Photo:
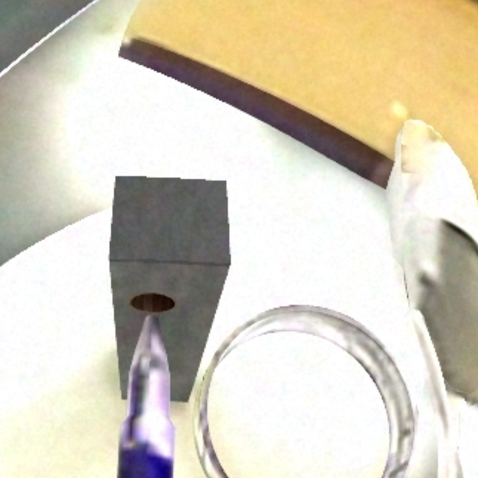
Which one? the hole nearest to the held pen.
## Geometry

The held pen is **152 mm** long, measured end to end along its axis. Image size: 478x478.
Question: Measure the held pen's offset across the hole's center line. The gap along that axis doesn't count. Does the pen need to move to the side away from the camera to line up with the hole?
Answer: No
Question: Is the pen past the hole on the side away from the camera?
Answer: Yes
